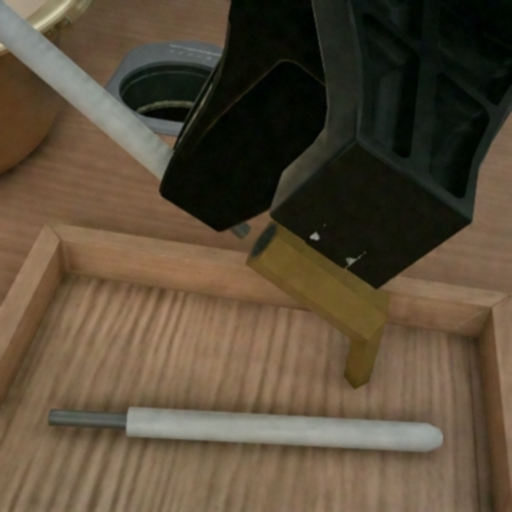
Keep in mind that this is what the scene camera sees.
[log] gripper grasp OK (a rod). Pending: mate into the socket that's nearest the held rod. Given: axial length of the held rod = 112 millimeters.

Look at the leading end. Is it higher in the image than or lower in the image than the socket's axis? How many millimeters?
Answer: 1 mm lower
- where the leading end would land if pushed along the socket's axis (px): (262, 245)
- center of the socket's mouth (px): (263, 240)
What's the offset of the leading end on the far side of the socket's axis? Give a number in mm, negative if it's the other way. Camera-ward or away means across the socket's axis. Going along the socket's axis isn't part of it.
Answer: -1
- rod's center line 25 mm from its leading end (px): (178, 174)
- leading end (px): (245, 233)
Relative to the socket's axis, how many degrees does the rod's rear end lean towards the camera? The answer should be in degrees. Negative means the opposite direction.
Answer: 4
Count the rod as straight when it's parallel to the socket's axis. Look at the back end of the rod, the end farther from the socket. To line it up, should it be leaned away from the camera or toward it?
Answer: Away
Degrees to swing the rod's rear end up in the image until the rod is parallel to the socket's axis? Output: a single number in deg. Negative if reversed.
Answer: -5
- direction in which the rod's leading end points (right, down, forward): [0.71, 0.61, 0.34]
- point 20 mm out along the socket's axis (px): (207, 199)
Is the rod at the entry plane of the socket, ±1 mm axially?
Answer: no
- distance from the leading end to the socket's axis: 2 mm
